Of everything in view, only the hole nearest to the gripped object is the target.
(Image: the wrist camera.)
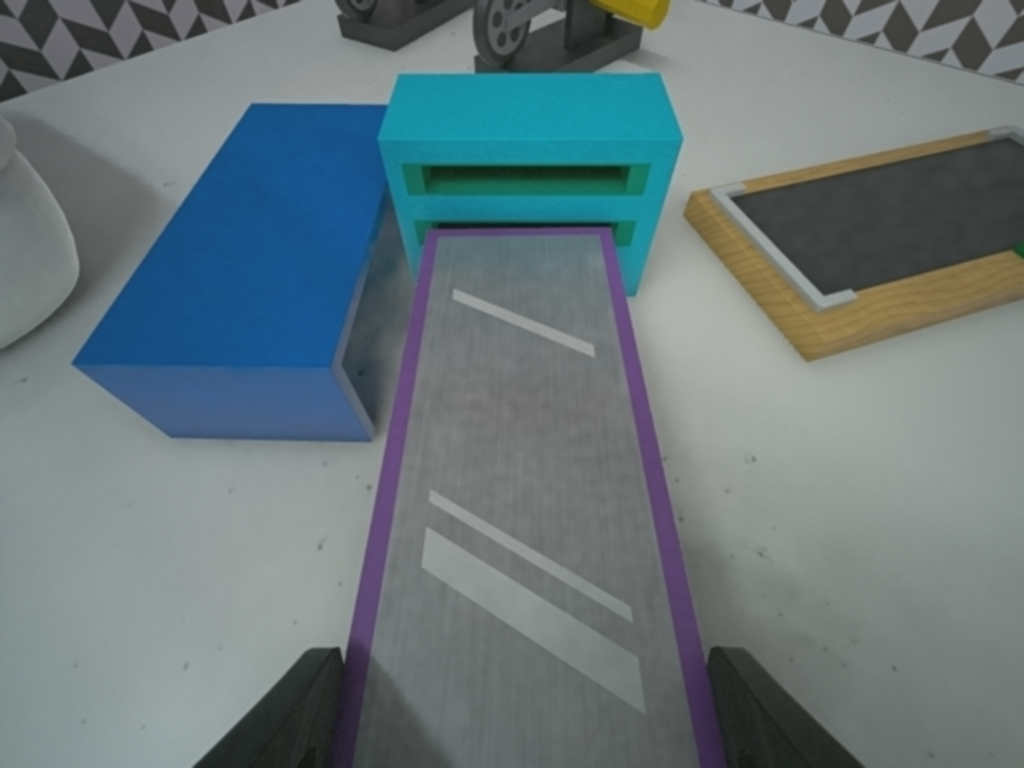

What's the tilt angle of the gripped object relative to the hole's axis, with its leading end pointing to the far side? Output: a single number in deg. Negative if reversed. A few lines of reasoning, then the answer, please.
If it were straight, the gripped object would be seen about 39° from end-on
It's seen about 35° from end-on
Its tail end leans 39 - 35 = 4° to the near side, so its leading end points to the far side
=> +4
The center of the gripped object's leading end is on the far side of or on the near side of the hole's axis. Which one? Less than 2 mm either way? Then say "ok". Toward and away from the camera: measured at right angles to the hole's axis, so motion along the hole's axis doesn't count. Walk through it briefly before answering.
Leading end at (518, 237), hole at (524, 233)
Gap along the axis ≈ 2.3 mm
Pushed straight in, it lands at (518, 233)
Its miss has a component of 0.2 px to the far side
Scale that way ≈ 2.12 px/mm
Offset = 0.2 / 2.12 = 0.1 mm
=> ok
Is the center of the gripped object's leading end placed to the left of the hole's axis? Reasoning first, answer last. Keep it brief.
Leading end at (518, 237), hole at (524, 233)
Gap along the axis ≈ 2.3 mm
Pushed straight in, it lands at (518, 233)
Its miss has a component of 5.8 px left
Scale that way ≈ 2.57 px/mm
Offset = 5.8 / 2.57 = 2.3 mm
=> Yes
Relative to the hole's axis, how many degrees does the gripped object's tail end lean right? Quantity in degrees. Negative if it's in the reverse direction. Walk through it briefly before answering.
Leading end at (518, 237)
50 mm back along its center line: (519, 331)
If it were straight, that would be at (517, 338)
The difference has a component of 1.9 px right
At about 3.09 px/mm, that's 1.9 / 3.09 = 0.6 mm
Its tail end leans asin(0.6 / 50) = 1° that way, so its leading end points left
=> +1
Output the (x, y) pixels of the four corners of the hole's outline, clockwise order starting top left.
(431, 222), (618, 222), (613, 244), (435, 244)
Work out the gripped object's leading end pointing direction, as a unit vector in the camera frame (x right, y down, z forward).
[0.00, -0.80, 0.60]
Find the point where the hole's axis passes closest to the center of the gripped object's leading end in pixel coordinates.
(524, 237)
